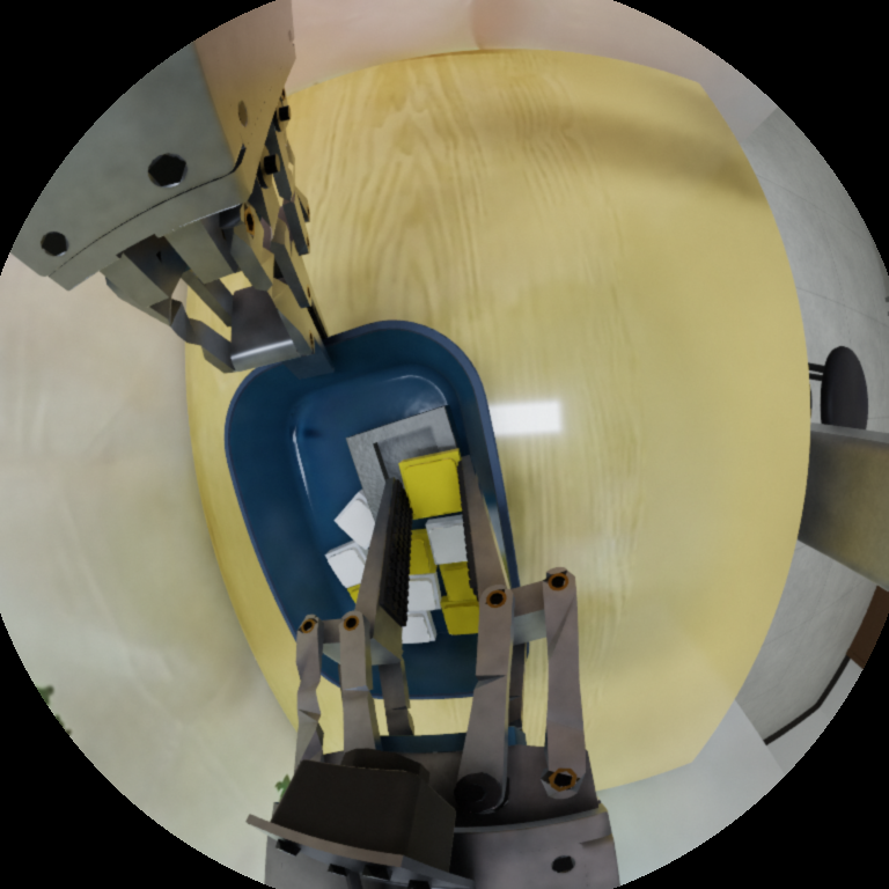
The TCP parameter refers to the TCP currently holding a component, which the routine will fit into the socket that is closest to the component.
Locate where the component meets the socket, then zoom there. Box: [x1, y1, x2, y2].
[330, 360, 600, 630]
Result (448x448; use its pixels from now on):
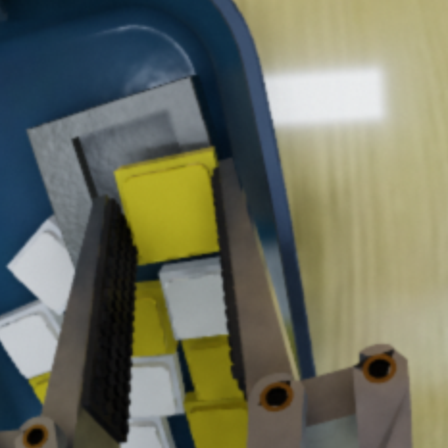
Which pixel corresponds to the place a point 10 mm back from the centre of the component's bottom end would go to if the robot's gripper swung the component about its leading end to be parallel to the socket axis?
[173, 210]
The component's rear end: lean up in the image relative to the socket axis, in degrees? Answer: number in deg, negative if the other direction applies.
0
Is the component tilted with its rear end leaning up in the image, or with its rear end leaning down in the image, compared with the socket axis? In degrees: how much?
0 degrees
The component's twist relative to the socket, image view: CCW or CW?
CW
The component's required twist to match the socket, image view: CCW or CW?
CCW
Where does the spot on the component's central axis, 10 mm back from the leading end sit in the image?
[173, 210]
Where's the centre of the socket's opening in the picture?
[133, 173]
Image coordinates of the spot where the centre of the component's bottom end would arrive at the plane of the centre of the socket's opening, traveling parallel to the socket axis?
[183, 193]
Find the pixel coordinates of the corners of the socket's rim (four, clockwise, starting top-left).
[71, 138], [167, 108], [198, 208], [103, 234]
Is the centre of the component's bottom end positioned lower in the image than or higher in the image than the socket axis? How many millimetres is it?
lower, 7 mm
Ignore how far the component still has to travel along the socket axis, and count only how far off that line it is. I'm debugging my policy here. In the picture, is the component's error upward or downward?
Downward
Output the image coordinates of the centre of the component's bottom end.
[177, 202]
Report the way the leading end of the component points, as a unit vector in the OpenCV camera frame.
[0.10, -0.14, 0.99]
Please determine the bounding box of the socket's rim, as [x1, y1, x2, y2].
[71, 108, 198, 234]
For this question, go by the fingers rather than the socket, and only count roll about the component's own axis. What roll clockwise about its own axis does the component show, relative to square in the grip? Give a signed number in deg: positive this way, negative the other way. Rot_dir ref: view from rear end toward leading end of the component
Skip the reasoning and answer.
5
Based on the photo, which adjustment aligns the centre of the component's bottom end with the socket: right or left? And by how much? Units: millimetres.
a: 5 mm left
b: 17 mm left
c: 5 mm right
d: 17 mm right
b
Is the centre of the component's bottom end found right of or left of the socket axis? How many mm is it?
right, 17 mm
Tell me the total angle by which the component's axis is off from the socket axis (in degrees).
1 degree
